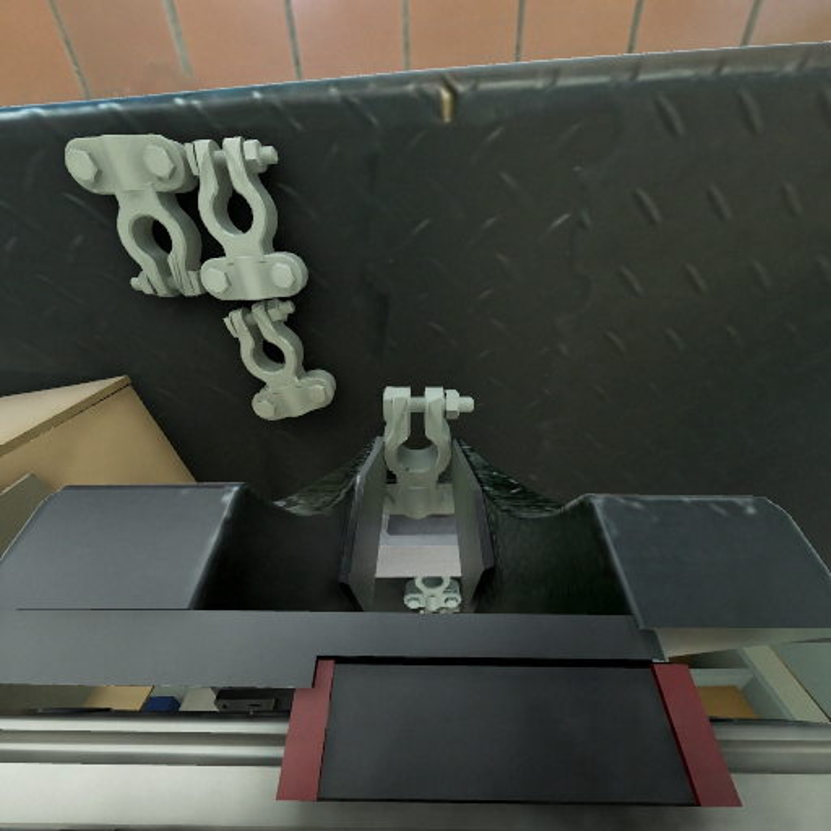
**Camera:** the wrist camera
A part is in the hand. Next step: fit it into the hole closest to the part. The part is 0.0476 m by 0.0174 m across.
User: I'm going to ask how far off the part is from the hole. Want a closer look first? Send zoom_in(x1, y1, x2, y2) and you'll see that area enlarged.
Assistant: zoom_in(310, 320, 520, 530)
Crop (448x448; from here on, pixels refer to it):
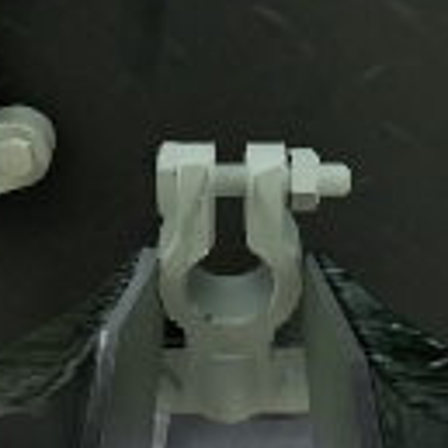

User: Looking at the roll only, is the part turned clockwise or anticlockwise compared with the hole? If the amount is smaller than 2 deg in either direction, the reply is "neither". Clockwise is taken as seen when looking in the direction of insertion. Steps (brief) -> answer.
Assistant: Across its leading end, its midline runs from (139, 395) to (317, 394)
Matched to the hole, that would run from (139, 394) to (317, 395)
So it's rolled about 1° anticlockwise
Final answer: neither

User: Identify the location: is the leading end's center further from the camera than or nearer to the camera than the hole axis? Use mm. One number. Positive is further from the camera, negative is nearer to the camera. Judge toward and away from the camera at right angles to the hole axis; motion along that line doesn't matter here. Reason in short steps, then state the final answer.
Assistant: Leading end at (228, 394), hole at (261, 419)
Gap along the axis ≈ 12.8 mm
Pushed straight in, it lands at (228, 423)
Its miss has a component of 4.0 px nearer to the camera
Scale that way ≈ 3.9 px/mm
Offset = 4.0 / 3.9 = 1.0 mm
Final answer: -1.0

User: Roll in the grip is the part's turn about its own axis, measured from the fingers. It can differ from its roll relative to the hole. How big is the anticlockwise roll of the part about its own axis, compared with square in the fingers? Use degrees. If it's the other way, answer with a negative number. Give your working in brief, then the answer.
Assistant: Across its leading end, its midline runs from (139, 395) to (317, 394)
Square in the fingers, that would run from (139, 394) to (317, 395)
So it's rolled about 1° anticlockwise
Final answer: 1

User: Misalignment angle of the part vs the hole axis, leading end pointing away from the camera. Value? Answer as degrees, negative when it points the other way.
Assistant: -13

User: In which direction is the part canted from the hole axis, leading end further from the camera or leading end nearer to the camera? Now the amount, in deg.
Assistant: nearer, 13 deg
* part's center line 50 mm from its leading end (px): (230, 205)
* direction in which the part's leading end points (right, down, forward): [0.00, 0.85, 0.53]
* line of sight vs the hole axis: 28 deg
